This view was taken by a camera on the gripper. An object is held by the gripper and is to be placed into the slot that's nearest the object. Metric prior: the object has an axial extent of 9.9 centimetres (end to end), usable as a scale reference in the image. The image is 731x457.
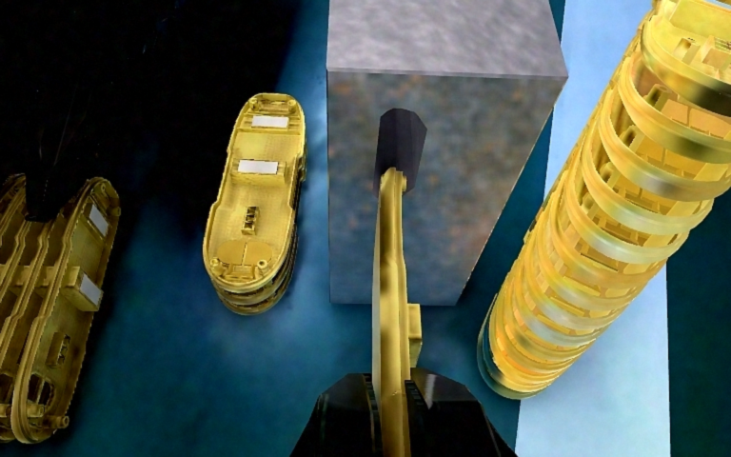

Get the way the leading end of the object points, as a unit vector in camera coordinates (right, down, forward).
[0.01, -0.78, 0.63]
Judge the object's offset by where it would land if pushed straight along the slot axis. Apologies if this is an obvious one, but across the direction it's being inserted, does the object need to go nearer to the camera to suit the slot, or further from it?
nearer
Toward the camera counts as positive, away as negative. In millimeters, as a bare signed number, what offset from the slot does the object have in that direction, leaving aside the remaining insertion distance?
-10
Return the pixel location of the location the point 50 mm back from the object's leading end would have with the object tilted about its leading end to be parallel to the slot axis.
(394, 374)
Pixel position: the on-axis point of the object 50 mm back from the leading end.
(394, 362)
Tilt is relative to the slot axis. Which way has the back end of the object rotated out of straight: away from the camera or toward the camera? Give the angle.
Toward the camera, 8°
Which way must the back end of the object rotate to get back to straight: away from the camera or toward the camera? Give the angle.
Away from the camera, 8°
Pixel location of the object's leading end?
(389, 186)
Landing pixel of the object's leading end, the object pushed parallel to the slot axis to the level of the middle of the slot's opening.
(389, 183)
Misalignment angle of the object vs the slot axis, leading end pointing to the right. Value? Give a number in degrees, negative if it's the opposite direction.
0
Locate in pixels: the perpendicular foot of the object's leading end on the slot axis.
(398, 163)
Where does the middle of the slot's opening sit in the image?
(398, 159)
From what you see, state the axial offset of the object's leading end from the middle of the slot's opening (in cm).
0.1 cm
